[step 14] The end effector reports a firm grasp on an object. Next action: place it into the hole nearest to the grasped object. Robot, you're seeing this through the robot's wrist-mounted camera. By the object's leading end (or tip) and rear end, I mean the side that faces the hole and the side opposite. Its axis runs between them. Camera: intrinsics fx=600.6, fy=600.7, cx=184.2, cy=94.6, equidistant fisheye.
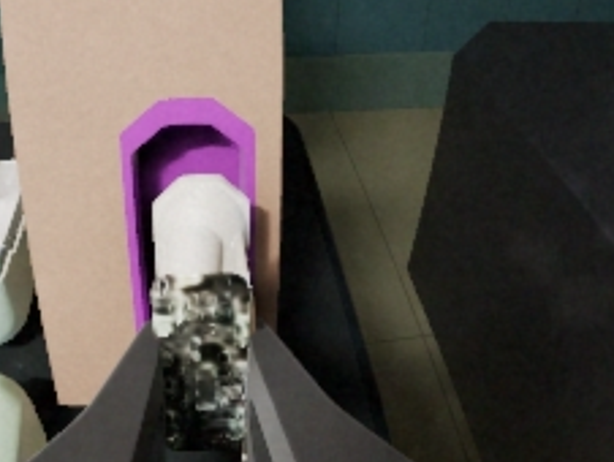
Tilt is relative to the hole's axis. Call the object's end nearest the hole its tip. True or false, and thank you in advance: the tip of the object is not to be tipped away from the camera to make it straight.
False

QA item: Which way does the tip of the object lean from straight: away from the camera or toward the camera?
The tip leans 4.6° toward the camera.

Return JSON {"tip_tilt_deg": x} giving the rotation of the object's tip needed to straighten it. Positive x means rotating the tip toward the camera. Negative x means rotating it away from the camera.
{"tip_tilt_deg": -4.6}

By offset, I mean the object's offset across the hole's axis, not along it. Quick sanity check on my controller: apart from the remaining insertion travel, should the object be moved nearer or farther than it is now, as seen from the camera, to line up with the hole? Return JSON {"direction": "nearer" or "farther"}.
{"direction": "nearer"}

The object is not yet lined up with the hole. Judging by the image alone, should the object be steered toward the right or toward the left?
Toward the left
